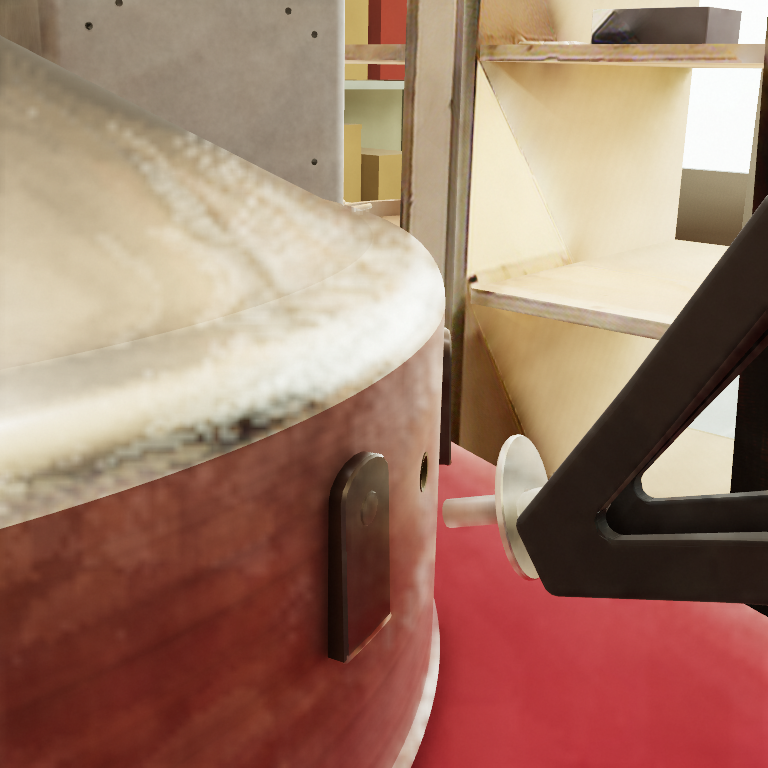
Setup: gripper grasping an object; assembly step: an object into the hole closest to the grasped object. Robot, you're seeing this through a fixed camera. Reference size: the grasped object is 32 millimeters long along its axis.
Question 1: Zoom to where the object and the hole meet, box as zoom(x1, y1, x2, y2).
zoom(400, 410, 600, 610)
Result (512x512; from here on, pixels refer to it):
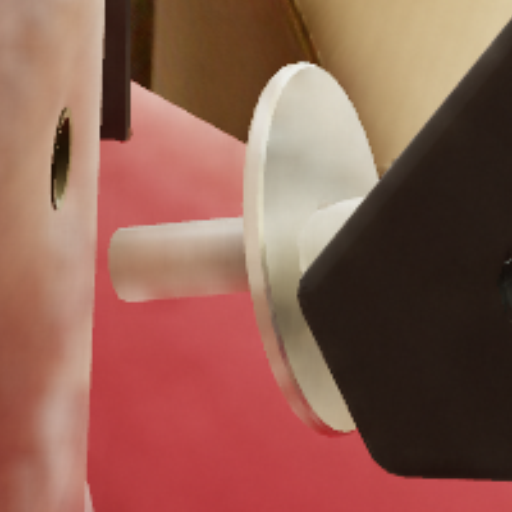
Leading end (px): (123, 265)
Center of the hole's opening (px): (65, 159)
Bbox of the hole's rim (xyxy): [57, 118, 72, 200]
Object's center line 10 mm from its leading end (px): (245, 254)
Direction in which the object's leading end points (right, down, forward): [-0.88, 0.14, 0.45]
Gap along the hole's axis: 5.1 mm
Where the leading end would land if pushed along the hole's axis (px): (58, 258)
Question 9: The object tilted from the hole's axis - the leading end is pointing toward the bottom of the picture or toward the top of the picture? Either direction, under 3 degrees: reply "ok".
Down
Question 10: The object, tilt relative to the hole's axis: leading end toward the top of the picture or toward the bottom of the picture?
Down
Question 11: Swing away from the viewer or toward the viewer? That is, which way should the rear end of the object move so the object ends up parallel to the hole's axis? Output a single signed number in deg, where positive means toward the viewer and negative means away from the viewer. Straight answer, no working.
-17.5
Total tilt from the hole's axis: 20.3 degrees
